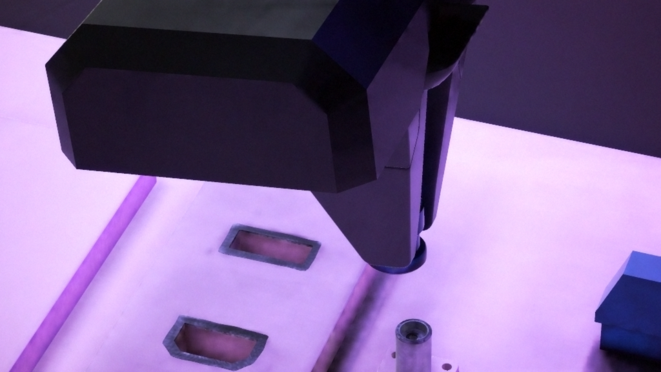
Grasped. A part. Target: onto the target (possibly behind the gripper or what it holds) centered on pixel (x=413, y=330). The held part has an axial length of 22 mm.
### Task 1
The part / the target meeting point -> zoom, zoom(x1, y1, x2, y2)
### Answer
zoom(310, 182, 500, 372)
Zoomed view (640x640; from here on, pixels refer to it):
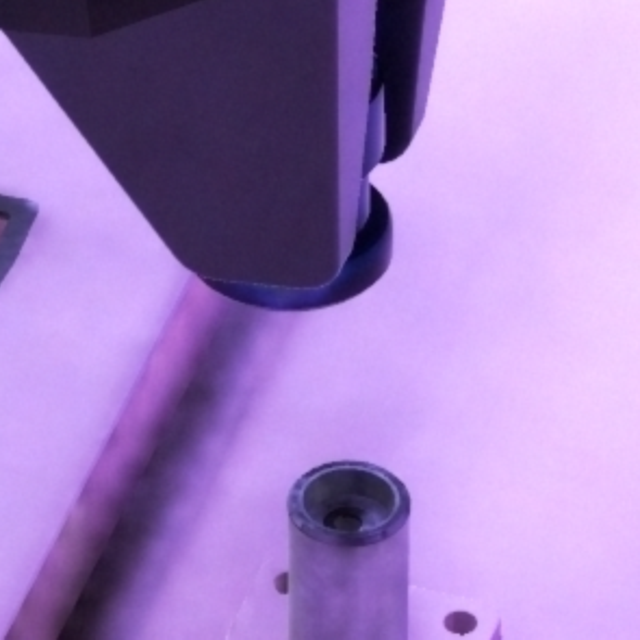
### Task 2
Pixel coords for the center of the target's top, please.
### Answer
(348, 499)
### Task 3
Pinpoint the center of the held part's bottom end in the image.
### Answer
(290, 255)
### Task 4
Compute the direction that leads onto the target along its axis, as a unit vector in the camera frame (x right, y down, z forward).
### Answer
[0.02, 0.78, 0.63]
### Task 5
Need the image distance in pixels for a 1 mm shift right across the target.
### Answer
14.8
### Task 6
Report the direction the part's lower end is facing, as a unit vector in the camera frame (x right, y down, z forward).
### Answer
[0.03, 0.84, 0.55]
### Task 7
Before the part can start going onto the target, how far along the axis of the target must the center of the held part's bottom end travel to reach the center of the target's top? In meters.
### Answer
0.016 m
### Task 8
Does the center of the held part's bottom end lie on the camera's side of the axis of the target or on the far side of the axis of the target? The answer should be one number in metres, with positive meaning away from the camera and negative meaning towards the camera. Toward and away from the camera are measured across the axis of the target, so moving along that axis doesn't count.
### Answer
0.006
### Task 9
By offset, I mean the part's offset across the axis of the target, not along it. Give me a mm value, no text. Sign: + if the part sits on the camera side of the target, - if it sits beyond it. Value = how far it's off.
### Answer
-6
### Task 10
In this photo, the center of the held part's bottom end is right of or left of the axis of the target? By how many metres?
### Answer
left, 0.004 m
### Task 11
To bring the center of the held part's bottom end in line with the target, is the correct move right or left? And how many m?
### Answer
right, 0.004 m
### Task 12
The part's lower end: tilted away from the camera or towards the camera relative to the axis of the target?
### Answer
towards
